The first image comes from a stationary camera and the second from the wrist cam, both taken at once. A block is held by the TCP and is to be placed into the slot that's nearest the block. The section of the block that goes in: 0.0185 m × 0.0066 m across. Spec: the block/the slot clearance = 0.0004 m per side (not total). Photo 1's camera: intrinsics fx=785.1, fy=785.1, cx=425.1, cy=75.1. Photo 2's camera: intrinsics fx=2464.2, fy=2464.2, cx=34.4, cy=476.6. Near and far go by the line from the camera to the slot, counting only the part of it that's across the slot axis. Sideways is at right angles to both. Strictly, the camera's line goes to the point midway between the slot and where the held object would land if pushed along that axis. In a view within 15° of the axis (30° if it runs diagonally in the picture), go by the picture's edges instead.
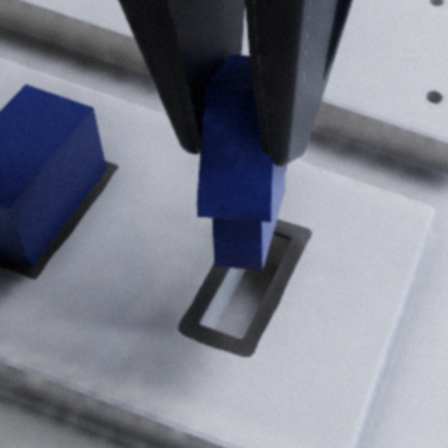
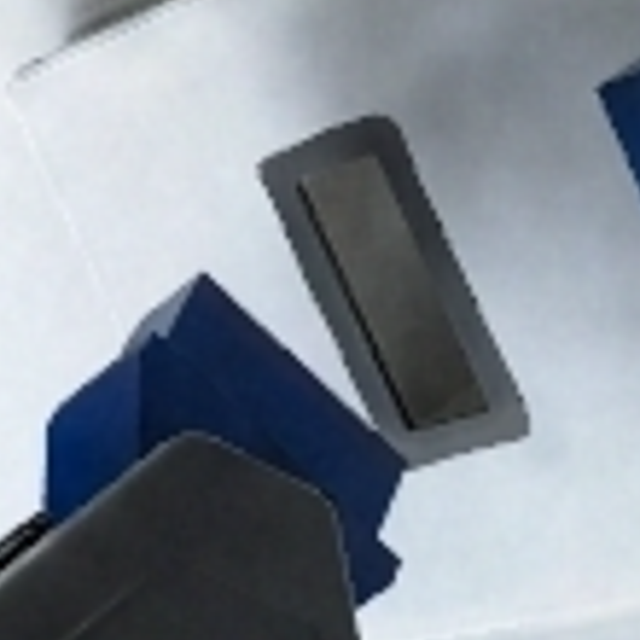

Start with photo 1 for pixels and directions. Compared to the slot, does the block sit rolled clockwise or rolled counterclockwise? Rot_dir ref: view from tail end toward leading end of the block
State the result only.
Counterclockwise
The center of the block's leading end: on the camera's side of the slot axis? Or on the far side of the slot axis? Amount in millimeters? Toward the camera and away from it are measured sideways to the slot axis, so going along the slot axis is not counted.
Far side, 0.4 mm
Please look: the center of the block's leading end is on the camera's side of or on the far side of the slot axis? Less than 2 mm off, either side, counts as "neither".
neither
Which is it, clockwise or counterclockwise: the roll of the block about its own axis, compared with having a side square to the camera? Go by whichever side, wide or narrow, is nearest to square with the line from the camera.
Clockwise
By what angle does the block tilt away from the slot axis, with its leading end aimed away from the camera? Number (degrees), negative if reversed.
-19
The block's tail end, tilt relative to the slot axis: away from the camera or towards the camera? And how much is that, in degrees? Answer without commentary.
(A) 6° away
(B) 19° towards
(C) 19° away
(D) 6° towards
C
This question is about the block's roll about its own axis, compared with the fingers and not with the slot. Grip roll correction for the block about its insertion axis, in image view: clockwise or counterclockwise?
clockwise
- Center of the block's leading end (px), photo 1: [252, 225]
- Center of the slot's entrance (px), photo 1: [247, 278]
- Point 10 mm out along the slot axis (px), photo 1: [247, 245]
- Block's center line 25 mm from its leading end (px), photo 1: [248, 77]
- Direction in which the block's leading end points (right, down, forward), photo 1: [-0.08, 0.88, 0.46]
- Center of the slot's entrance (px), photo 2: [391, 296]
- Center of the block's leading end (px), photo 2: [273, 391]
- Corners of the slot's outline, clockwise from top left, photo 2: [291, 182], [375, 150], [492, 411], [407, 434]
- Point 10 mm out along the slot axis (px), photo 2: [313, 352]
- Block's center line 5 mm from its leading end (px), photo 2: [250, 438]
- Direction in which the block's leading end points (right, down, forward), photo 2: [0.35, -0.61, 0.70]
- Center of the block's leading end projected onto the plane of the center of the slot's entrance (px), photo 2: [390, 306]
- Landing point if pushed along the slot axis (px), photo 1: [252, 276]
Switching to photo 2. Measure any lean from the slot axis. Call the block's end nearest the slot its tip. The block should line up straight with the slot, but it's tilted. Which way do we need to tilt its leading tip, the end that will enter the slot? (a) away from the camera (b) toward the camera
b
